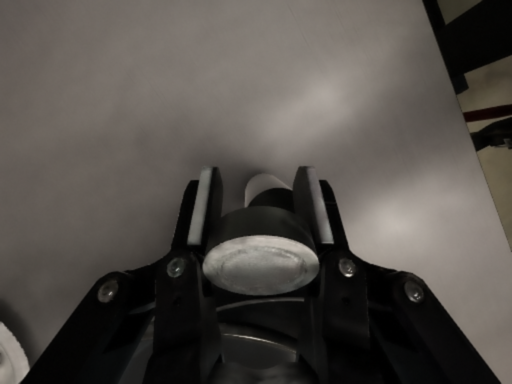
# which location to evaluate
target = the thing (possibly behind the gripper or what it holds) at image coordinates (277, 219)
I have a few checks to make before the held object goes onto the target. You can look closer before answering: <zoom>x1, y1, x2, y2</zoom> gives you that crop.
<zoom>170, 150, 380, 360</zoom>
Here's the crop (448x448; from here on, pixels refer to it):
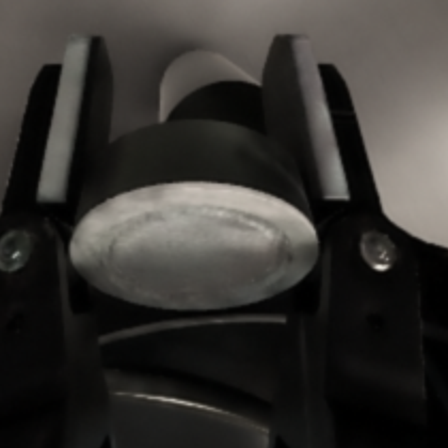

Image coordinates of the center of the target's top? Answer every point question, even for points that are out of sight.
(228, 149)

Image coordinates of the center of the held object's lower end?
(191, 195)

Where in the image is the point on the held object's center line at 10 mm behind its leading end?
(192, 245)

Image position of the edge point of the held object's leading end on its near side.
(152, 123)

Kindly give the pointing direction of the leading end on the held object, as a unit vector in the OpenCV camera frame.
[0.01, -0.64, 0.77]

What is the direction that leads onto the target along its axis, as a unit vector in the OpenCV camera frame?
[-0.04, -0.20, 0.98]

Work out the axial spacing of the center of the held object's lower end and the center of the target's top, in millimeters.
34.7 mm

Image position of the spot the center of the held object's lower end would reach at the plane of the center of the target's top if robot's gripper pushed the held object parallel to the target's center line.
(183, 136)

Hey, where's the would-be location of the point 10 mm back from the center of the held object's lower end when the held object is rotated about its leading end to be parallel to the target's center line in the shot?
(195, 224)

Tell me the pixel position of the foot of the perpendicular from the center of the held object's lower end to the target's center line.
(256, 212)

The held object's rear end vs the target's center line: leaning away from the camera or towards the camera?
away

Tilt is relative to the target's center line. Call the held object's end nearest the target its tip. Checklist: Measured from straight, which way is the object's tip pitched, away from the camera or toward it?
The tip is pitched 26° toward the camera.

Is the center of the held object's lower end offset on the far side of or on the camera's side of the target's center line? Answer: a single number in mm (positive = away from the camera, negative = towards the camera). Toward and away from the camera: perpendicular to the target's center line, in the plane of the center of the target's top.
-7.3

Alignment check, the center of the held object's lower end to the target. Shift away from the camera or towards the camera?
away

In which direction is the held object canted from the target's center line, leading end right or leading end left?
right
